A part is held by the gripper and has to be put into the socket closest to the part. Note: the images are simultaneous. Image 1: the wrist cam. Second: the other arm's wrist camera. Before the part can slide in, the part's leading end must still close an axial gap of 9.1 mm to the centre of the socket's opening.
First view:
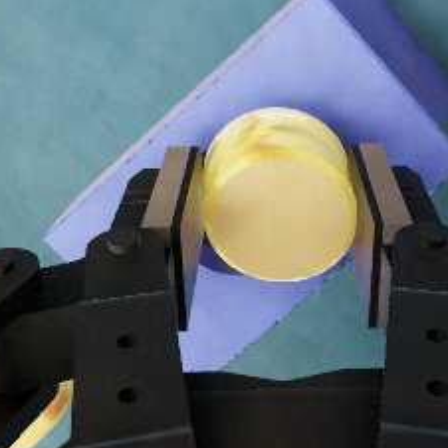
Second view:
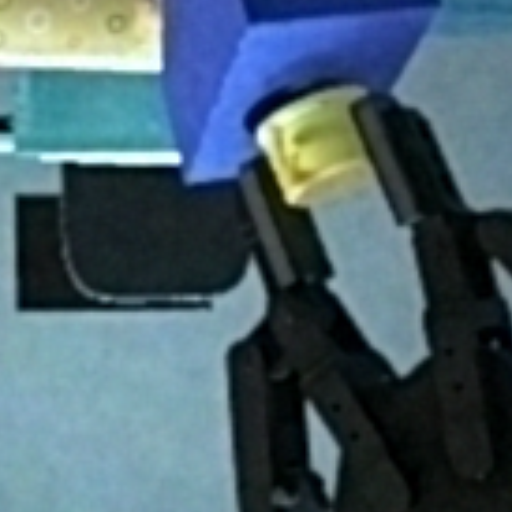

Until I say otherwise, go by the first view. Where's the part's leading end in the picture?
x=276, y=173

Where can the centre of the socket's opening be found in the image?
x=238, y=210

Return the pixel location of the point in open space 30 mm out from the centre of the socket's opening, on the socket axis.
x=233, y=257

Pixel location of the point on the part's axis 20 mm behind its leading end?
x=278, y=215

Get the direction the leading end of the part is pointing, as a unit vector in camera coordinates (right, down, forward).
[-0.04, -0.40, 0.92]

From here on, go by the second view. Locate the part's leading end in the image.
x=311, y=112

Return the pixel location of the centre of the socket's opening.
x=299, y=108

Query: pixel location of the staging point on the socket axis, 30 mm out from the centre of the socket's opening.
x=327, y=200

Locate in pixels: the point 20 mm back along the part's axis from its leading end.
x=336, y=176

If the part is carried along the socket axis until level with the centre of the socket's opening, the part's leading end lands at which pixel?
x=303, y=84

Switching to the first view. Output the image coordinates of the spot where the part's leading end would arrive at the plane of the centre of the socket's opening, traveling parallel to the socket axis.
x=275, y=163

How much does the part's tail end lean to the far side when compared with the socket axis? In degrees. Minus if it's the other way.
+9

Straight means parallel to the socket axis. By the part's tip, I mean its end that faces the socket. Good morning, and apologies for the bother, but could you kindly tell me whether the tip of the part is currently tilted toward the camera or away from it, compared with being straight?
Toward

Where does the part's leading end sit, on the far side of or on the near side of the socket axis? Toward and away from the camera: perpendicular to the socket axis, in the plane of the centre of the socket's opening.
Near side

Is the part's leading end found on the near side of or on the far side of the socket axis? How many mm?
Near side, 12.4 mm

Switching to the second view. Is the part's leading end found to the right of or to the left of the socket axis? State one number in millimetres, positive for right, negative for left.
+2.9

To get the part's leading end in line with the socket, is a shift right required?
No

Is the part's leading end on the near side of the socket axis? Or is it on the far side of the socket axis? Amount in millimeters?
Near side, 14.8 mm

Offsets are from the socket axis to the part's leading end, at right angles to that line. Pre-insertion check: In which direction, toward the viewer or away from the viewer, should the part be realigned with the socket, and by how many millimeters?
Away from the viewer, 14.8 mm
